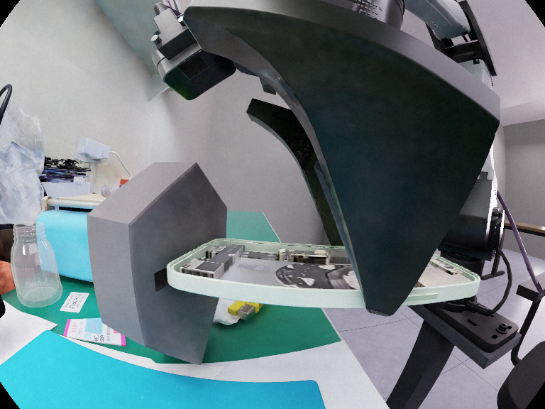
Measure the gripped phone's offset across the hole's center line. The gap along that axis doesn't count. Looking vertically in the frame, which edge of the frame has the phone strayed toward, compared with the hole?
The top edge

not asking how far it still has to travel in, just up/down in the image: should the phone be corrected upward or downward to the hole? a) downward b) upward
a

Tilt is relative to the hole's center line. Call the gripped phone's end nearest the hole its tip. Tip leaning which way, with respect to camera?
Toward the camera.

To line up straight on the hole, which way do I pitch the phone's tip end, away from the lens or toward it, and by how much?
Away from the lens, 4°

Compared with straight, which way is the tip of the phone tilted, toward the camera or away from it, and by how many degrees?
Toward the camera, 4°

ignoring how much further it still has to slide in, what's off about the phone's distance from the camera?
it's too close

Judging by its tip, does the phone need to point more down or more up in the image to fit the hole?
up

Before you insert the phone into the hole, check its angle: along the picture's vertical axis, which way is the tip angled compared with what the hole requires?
Down
